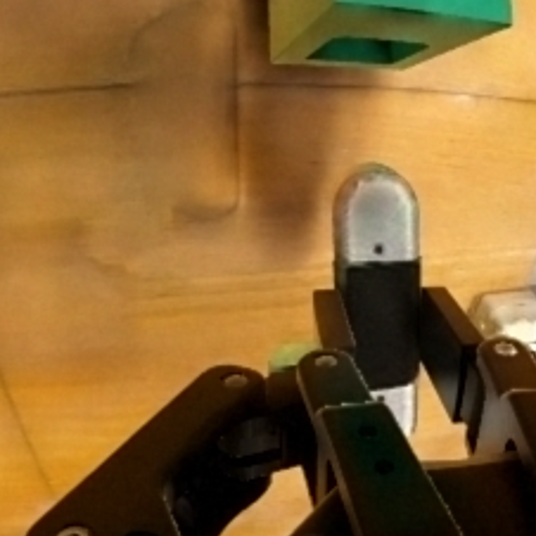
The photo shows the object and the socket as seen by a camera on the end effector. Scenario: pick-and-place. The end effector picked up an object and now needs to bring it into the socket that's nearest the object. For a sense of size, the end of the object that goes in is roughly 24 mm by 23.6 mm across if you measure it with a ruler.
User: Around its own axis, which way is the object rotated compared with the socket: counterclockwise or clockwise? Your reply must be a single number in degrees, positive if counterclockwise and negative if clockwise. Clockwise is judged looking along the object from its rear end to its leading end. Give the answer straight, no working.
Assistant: 18
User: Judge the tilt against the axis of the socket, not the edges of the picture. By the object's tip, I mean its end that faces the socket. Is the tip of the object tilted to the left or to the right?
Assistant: The tip is tilted to the left.
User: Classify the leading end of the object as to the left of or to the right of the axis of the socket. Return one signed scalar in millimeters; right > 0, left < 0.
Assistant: 0.6
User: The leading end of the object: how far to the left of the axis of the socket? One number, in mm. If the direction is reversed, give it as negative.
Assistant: -0.6
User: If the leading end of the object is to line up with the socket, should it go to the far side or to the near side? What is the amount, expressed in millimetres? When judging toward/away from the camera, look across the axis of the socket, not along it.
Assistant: Can't tell exactly from this view: somewhere between 4.0 mm to the near side and 8.0 mm to the far side. I'd look again from closer, or from another side.
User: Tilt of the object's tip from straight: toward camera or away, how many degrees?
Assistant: Toward, 7°
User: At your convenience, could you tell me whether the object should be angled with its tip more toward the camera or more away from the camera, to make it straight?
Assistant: Away
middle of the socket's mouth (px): [366, 51]
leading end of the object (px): [371, 164]
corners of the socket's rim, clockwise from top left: [303, 59], [334, 35], [435, 44], [391, 65]
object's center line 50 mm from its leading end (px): [376, 333]
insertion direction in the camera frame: [-0.02, -0.99, -0.16]
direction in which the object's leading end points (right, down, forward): [-0.07, -0.96, -0.28]
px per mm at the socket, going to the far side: 0.8
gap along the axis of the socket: 32.4 mm
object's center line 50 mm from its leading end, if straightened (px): [372, 340]
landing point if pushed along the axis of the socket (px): [368, 51]
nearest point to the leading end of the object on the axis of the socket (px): [369, 164]
